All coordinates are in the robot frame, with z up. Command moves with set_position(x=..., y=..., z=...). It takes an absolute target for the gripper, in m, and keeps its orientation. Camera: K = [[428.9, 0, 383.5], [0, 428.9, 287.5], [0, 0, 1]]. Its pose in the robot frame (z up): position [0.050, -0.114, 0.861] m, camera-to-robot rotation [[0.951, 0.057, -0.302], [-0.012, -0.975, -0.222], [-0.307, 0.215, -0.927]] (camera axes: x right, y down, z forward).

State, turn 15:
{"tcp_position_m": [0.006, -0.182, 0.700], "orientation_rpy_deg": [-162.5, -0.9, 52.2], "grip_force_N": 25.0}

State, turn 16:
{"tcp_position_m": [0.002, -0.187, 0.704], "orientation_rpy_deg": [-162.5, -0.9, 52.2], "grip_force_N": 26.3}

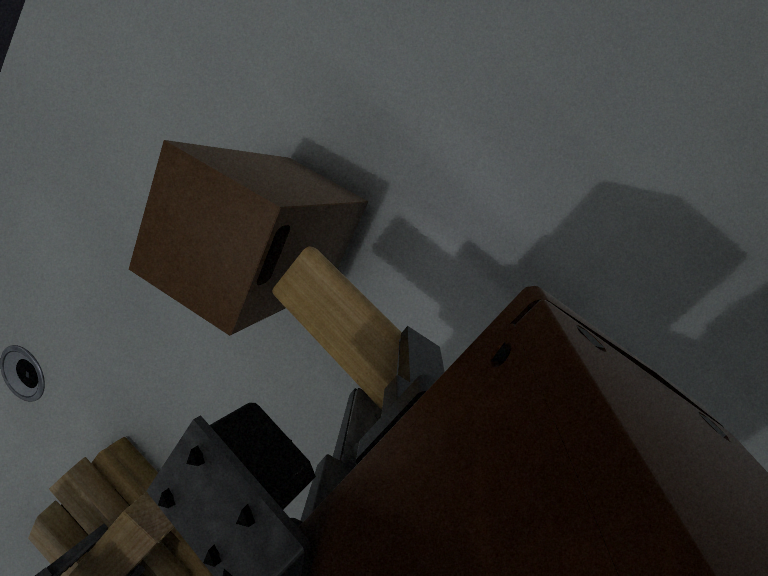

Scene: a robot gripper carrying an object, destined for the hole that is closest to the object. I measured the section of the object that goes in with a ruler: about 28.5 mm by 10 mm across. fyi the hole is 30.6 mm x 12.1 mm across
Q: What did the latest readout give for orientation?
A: [-162.5, -0.9, 52.2]
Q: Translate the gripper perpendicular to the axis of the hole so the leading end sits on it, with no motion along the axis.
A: set_position(x=0.003, y=-0.185, z=0.706)
